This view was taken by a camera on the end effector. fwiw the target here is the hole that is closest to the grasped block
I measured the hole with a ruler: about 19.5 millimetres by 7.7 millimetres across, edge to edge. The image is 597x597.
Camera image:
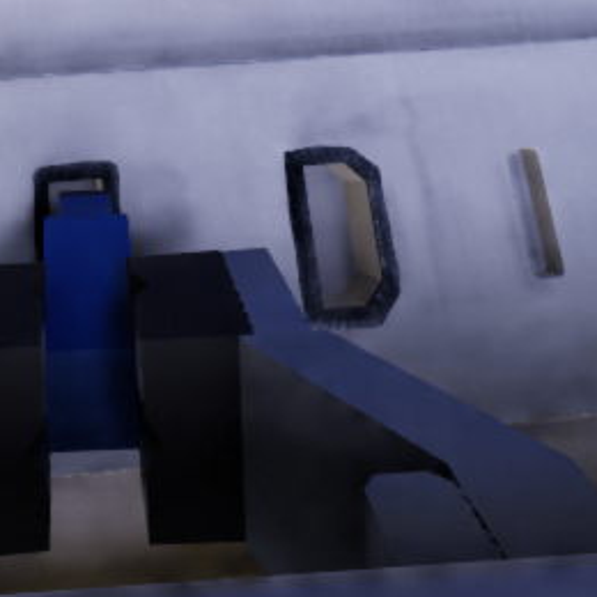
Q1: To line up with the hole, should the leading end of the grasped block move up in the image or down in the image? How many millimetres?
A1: 0 mm
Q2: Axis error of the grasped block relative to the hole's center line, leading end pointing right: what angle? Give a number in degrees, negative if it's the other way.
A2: 3
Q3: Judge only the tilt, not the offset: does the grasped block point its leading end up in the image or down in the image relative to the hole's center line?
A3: up
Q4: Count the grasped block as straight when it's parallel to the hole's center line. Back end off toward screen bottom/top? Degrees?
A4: Toward screen bottom, 19°
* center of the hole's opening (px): (80, 256)
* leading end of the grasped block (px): (86, 262)
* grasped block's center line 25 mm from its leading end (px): (91, 390)
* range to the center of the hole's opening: 11.8 cm
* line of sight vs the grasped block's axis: 26°
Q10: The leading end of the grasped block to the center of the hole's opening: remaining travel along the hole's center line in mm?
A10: Can't tell exactly from nearly end-on: about 0 to 11 mm. A look from the side would help.
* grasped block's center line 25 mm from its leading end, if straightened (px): (106, 296)
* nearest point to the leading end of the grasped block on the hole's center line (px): (84, 263)
